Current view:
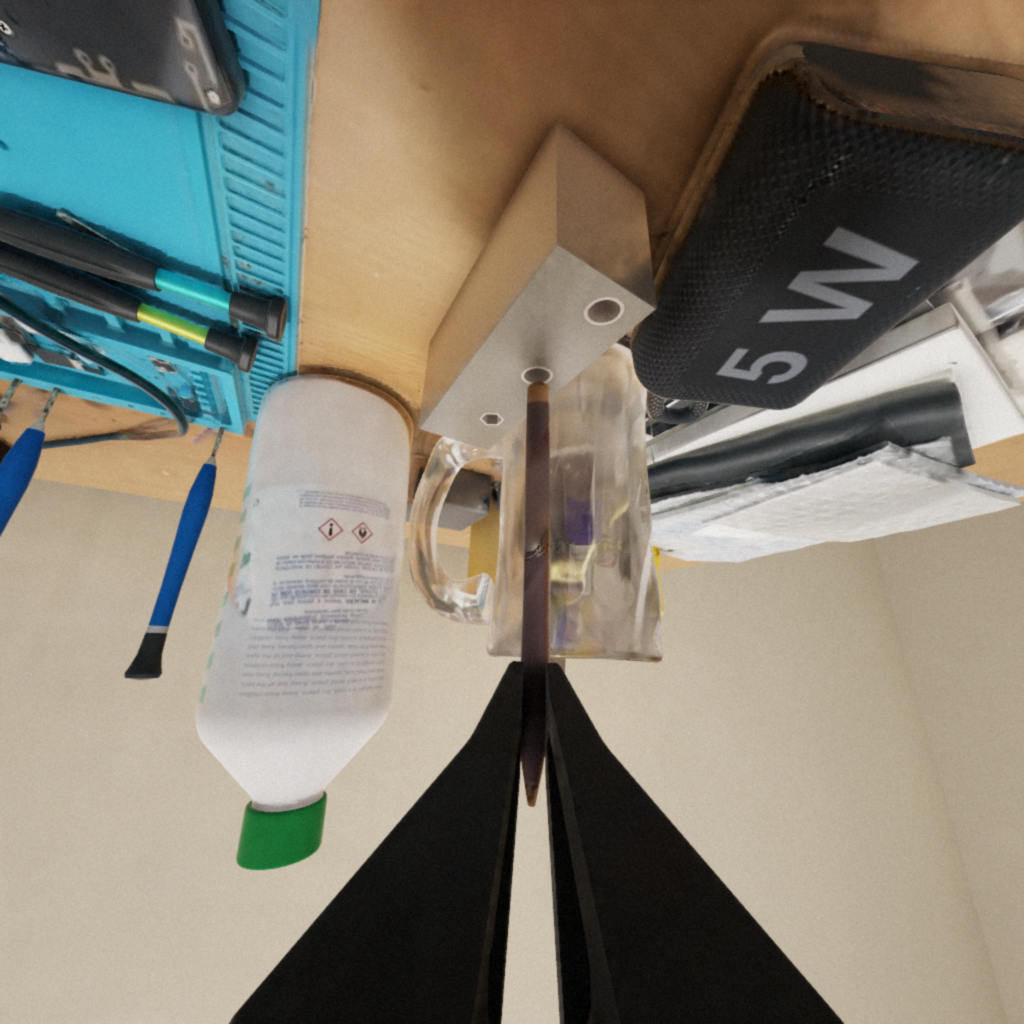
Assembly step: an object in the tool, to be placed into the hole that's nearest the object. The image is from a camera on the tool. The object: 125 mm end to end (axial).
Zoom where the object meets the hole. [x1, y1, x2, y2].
[480, 350, 600, 470]
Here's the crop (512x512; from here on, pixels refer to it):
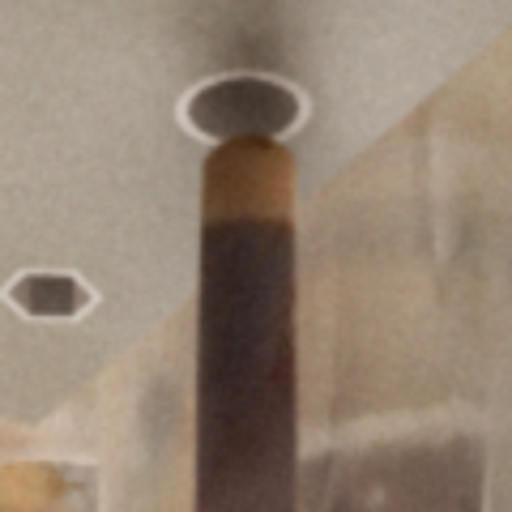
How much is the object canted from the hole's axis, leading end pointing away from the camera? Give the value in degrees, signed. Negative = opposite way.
3.1
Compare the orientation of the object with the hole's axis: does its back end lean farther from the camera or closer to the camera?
closer
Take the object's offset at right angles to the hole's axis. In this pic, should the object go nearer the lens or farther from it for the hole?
Nearer
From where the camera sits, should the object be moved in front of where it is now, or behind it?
in front
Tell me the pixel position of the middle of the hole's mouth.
[243, 110]
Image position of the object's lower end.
[249, 155]
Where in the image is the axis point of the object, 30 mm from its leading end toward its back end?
[245, 467]
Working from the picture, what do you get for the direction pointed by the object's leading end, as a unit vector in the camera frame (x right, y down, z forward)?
[0.04, -0.92, 0.39]
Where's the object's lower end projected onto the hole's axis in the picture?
[243, 122]
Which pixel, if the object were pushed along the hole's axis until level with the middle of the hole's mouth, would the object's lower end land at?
[249, 143]
